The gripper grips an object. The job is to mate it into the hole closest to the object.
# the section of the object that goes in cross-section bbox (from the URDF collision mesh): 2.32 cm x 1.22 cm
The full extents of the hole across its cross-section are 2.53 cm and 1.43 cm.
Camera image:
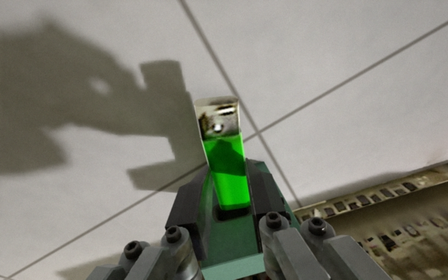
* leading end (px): (235, 202)
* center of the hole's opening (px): (232, 209)
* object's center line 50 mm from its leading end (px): (224, 147)
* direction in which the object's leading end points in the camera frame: [0.16, 0.82, 0.54]
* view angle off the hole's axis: 37.8°
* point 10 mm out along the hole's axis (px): (230, 200)
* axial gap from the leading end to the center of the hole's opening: 3.8 mm
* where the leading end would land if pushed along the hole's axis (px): (235, 205)
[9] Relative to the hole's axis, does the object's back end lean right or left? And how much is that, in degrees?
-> left, 0.8°
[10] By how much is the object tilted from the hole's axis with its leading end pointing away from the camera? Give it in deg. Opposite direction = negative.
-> -0.3
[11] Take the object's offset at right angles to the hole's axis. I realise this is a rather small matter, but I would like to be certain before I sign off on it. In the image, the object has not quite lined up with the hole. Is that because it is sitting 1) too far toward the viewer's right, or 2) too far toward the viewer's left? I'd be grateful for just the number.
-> 1
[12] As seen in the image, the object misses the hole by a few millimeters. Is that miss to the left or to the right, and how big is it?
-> To the right, 3.2 mm
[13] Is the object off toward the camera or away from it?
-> away
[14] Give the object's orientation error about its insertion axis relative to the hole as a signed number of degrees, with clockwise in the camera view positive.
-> 6.7°
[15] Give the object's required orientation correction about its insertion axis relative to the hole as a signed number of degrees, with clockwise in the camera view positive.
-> -6.7°
